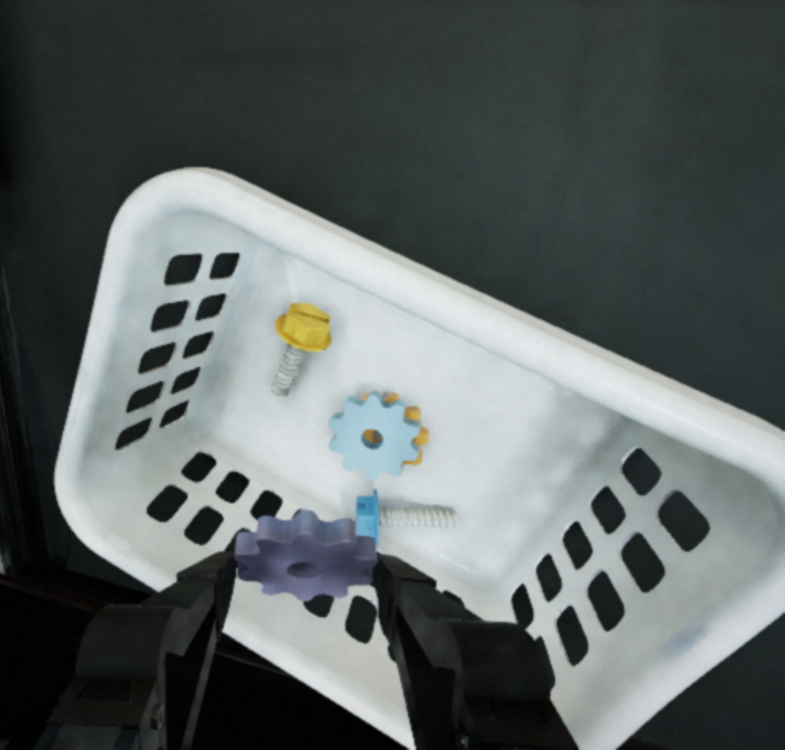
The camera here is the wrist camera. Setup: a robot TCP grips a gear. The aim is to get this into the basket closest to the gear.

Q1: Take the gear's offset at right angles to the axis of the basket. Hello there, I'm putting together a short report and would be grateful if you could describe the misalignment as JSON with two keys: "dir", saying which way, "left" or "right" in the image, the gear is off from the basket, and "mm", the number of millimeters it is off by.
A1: {"dir": "left", "mm": 10}
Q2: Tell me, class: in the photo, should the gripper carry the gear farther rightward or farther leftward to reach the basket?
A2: It should carry it farther rightward.
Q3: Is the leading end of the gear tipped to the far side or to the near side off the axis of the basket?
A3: near side
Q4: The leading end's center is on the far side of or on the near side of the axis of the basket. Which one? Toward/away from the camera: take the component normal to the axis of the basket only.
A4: far side
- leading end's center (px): (305, 548)
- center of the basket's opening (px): (351, 504)
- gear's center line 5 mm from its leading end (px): (305, 560)
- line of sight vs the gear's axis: 62°
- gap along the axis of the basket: 30 mm
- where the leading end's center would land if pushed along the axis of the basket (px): (324, 506)
